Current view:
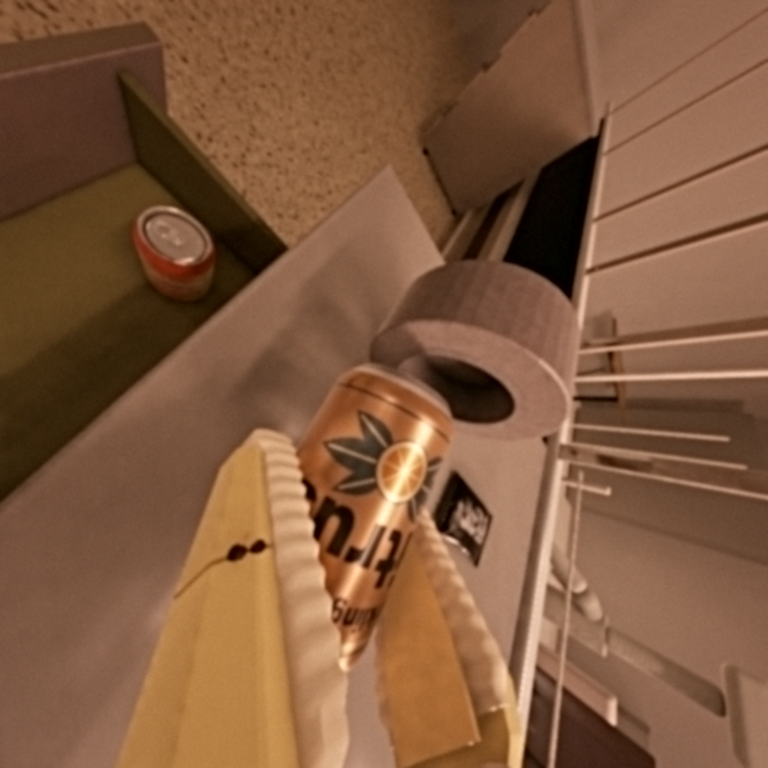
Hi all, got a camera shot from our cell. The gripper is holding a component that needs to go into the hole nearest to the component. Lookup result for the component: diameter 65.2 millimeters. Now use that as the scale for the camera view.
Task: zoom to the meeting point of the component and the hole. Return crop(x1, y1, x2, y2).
crop(270, 260, 670, 660)
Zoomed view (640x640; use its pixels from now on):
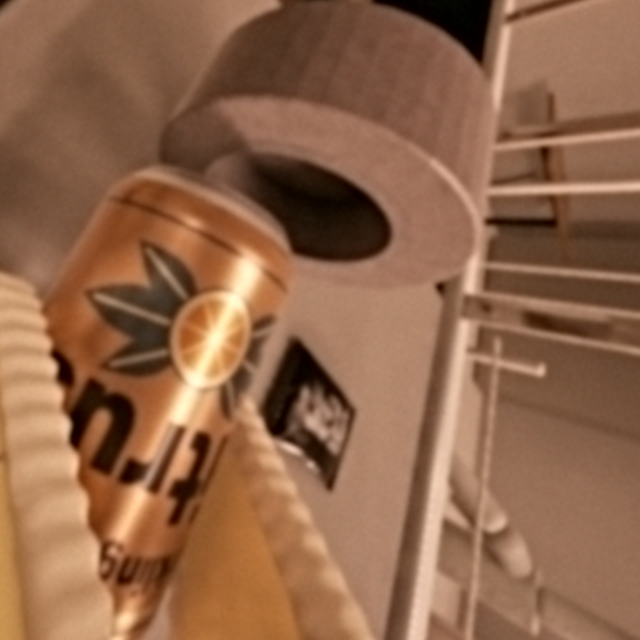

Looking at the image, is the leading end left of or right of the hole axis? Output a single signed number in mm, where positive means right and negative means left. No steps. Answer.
-24.5

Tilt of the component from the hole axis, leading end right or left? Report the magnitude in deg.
0°

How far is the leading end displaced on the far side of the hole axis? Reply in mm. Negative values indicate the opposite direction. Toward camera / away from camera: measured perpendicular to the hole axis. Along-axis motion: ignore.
-7.3

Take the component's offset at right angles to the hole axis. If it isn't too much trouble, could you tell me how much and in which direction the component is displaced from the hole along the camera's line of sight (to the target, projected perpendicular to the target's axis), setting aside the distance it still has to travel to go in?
7.3 mm toward the camera

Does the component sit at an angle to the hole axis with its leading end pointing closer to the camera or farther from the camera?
Closer

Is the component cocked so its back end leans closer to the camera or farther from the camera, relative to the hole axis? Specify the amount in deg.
Farther, 9°

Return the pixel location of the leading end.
(212, 209)

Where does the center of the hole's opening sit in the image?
(288, 214)

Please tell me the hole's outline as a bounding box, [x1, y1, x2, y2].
[205, 152, 392, 263]

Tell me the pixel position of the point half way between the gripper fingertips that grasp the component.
(120, 325)

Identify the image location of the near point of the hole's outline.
(322, 165)

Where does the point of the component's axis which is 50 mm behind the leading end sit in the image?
(140, 351)

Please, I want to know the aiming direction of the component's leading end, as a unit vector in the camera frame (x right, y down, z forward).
[0.46, -0.85, 0.27]

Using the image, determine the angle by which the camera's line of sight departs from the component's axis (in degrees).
74°

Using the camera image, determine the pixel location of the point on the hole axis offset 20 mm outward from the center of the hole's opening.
(269, 262)

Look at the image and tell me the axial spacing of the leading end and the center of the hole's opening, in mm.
14.1 mm

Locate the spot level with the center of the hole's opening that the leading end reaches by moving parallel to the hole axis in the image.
(229, 176)

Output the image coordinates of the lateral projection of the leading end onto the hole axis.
(275, 247)
